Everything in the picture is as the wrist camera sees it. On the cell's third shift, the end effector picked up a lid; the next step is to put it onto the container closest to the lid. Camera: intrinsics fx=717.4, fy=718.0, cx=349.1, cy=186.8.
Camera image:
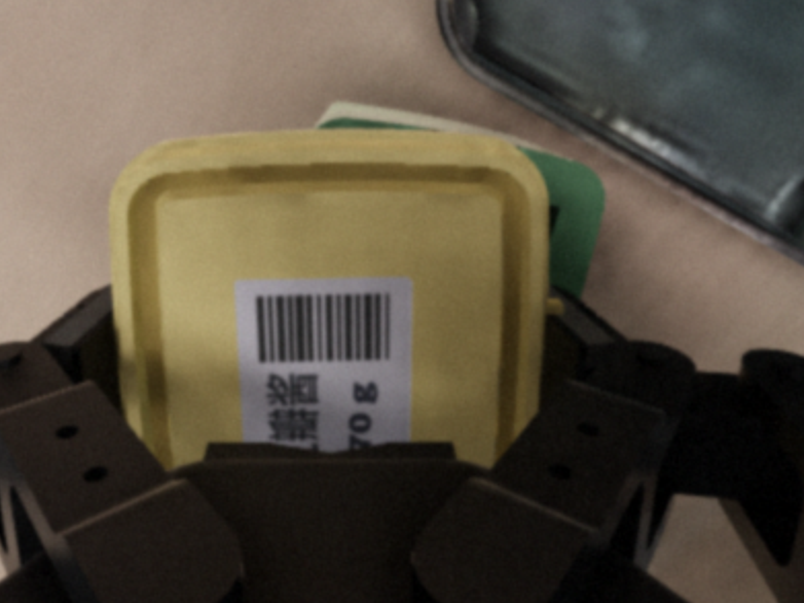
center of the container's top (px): (422, 314)
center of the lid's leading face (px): (341, 372)
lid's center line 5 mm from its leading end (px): (342, 387)
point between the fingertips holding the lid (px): (333, 293)
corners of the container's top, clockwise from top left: (299, 105), (621, 161), (524, 490), (243, 451)
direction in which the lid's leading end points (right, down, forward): [-0.03, -0.27, 0.96]
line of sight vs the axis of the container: 27.4°
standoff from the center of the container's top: 33 mm
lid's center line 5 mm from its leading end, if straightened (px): (342, 388)
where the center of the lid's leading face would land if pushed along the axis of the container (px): (339, 295)
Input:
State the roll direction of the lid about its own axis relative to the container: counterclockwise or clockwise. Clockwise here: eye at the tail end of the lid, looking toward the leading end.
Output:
counterclockwise
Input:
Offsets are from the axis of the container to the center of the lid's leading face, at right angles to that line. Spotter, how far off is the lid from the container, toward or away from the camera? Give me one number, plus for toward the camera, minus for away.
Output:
+8 mm
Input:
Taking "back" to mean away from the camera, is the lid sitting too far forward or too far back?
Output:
too far forward
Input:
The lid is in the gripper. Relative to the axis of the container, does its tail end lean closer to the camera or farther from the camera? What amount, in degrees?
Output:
1.0° closer
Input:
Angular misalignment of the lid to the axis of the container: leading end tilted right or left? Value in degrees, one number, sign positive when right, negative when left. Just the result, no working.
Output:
-0.2
